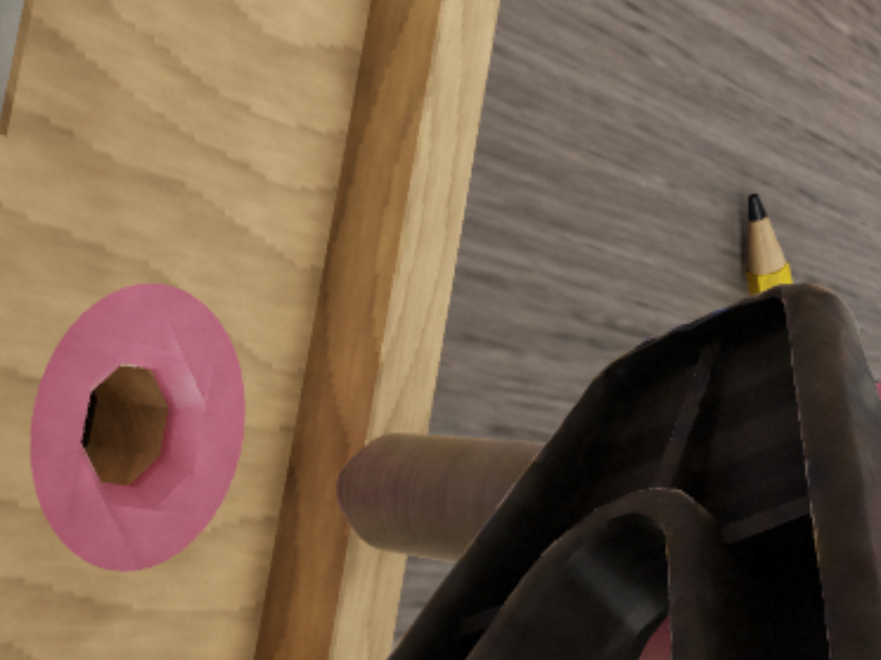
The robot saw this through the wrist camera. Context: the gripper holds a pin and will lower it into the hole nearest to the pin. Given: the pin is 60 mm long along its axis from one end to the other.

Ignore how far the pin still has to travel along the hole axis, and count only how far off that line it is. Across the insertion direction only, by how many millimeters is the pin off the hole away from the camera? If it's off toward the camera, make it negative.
-0.8 mm
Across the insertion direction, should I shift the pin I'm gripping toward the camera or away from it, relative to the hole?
I should shift it away from the camera.
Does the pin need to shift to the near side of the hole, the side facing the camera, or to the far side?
far
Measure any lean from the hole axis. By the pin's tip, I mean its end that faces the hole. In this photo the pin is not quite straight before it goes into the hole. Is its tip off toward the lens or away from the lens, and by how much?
Away from the lens, 23°
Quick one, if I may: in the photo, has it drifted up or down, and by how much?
Down, 2.1 mm
